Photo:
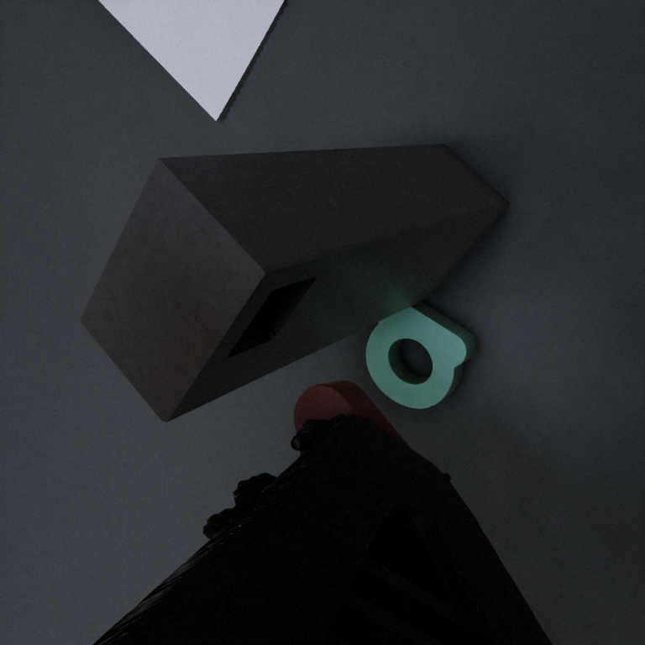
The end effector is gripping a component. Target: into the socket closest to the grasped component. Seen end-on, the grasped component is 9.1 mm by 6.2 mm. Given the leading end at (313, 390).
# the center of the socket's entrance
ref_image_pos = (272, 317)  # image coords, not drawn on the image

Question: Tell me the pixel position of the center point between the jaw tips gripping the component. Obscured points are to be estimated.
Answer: (365, 469)
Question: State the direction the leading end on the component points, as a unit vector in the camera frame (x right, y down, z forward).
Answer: [-0.60, -0.72, 0.35]
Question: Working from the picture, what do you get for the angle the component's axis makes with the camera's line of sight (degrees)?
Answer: 73
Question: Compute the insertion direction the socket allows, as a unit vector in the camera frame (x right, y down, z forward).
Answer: [-0.67, -0.70, 0.25]
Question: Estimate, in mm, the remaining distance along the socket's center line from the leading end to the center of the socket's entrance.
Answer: 11.5 mm
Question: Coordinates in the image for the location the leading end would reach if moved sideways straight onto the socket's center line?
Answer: (328, 377)
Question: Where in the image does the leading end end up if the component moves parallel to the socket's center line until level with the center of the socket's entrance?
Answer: (258, 329)
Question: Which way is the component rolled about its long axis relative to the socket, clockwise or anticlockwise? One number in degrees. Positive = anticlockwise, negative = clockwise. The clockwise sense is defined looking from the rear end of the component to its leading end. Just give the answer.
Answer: -9
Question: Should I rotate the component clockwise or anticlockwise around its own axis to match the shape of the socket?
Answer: anticlockwise
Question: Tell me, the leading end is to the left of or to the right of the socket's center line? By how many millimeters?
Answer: 2.6 mm left
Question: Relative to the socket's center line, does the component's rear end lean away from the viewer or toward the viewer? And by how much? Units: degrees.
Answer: 6° toward
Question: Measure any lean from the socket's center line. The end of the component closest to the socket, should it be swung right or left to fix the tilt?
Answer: It should be swung left.
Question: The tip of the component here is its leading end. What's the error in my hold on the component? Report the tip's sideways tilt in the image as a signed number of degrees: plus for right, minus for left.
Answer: 4°
